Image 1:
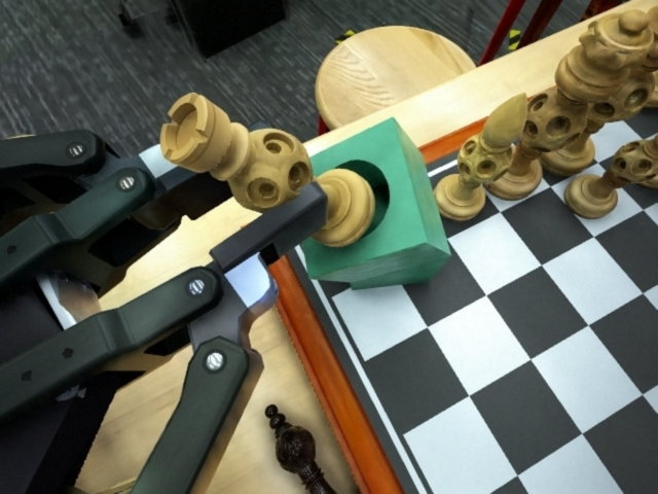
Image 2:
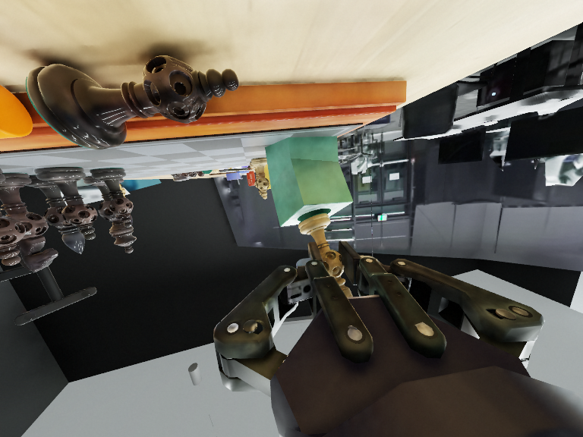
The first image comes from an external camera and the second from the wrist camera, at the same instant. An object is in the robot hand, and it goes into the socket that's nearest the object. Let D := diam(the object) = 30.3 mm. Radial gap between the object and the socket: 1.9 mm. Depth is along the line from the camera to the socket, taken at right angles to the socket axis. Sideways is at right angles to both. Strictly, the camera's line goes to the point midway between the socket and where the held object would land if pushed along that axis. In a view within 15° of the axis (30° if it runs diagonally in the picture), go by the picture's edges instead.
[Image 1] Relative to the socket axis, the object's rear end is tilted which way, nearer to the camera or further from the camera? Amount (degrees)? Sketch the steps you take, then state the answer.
If it were straight, the object would be seen about 30° from end-on
It's seen about 34° from end-on
Its rear end leans 34 - 30 = 4° further from the camera, so its leading end points nearer to the camera
=> 4 deg further
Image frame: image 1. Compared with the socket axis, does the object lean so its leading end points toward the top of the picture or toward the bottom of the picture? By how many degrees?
2 deg down
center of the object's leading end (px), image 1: (342, 210)
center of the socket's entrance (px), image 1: (350, 200)
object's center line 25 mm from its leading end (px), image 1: (306, 191)
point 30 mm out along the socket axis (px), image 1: (311, 179)
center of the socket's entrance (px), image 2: (314, 215)
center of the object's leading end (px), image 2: (312, 219)
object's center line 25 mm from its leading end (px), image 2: (322, 244)
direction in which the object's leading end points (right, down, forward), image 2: [-0.32, -0.91, 0.26]
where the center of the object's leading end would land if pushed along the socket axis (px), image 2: (311, 214)
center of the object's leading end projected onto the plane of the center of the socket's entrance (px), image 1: (347, 213)
